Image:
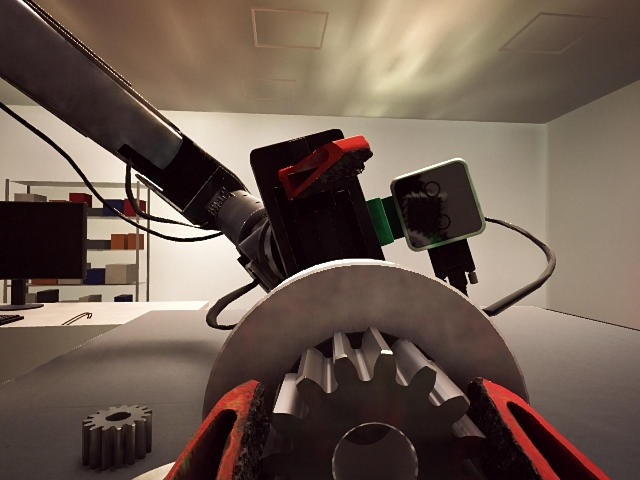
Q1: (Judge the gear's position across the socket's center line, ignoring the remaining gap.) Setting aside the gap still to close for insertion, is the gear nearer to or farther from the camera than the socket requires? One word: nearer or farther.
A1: nearer
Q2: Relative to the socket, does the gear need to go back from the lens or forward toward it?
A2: Back from the lens, 4 mm.
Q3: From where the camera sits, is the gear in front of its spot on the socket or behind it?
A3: in front
